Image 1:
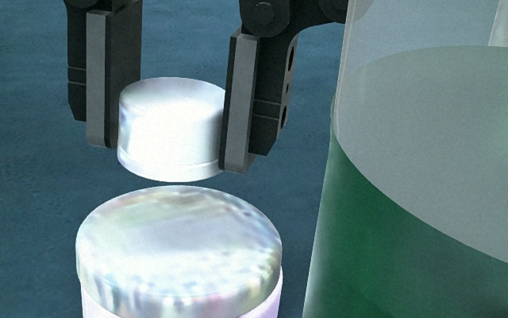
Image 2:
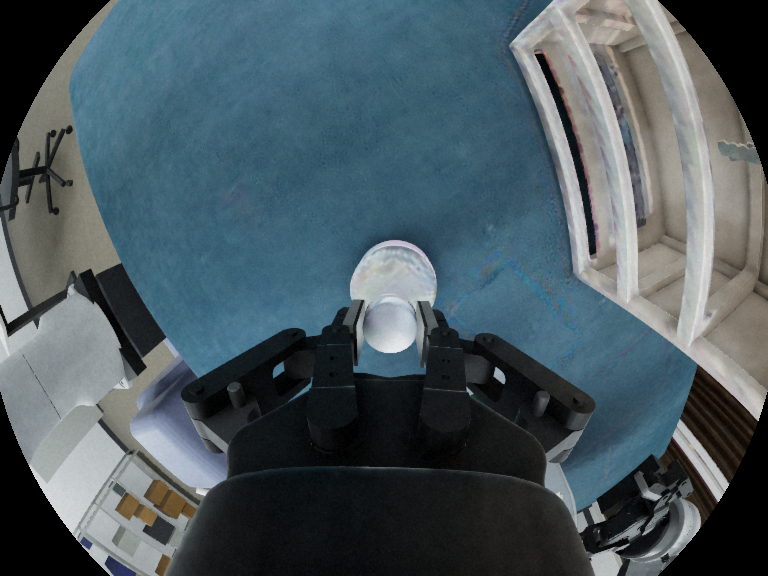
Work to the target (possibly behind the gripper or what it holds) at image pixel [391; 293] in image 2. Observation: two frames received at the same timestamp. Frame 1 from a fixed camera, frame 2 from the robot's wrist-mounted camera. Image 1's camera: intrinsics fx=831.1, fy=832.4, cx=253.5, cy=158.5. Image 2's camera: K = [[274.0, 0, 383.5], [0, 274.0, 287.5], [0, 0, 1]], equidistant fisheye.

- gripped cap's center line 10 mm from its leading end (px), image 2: (390, 323)
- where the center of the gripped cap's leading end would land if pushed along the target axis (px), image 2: (391, 299)
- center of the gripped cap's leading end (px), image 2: (390, 316)
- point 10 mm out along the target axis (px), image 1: (177, 201)
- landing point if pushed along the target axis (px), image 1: (170, 238)
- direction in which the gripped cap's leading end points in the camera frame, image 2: [0.04, -0.28, 0.96]
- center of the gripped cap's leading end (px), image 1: (173, 160)
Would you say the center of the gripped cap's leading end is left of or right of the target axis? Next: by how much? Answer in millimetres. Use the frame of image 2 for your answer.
0 mm
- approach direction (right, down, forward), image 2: [0.04, -0.37, 0.93]
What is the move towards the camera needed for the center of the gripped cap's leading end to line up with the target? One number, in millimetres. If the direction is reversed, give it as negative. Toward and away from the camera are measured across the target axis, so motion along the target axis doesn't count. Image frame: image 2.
4
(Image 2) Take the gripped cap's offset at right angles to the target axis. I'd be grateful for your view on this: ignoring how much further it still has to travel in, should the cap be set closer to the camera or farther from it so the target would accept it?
closer
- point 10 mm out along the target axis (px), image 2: (391, 299)
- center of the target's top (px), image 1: (176, 230)
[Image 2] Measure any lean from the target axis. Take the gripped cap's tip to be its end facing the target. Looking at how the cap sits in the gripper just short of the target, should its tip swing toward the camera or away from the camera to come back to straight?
Its tip should swing 5° toward the camera.
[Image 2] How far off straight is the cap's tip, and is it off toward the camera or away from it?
5°, away from the camera
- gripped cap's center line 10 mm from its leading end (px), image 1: (175, 125)
